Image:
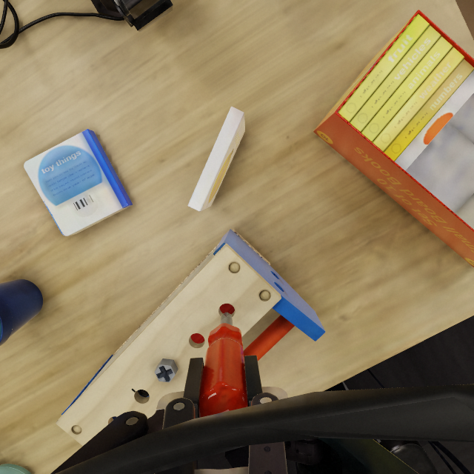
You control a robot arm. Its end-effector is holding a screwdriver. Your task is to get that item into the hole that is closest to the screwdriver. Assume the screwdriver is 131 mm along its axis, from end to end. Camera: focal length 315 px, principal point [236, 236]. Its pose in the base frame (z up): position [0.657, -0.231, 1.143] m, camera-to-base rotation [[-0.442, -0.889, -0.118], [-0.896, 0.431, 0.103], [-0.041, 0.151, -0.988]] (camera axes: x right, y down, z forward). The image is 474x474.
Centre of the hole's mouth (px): [226, 311]
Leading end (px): [226, 314]
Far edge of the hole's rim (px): [225, 318]
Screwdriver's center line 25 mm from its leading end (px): [226, 325]
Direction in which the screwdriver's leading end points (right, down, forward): [-0.02, -0.10, 0.99]
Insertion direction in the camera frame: [0.04, -0.15, 0.99]
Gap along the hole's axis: 9.4 mm
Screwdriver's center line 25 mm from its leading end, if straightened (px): [224, 326]
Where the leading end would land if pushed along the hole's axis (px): [227, 310]

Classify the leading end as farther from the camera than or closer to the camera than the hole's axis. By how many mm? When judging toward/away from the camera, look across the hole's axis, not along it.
1.1 mm closer

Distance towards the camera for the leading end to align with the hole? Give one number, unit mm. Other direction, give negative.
-1.1

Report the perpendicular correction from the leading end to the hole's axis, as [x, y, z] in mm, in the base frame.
[-0.7, 1.0, 0.0]

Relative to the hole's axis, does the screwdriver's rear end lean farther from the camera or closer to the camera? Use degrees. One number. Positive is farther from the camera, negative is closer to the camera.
-3.5

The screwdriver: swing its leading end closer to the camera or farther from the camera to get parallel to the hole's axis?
Closer

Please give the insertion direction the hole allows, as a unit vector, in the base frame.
[0.00, 0.00, -1.00]
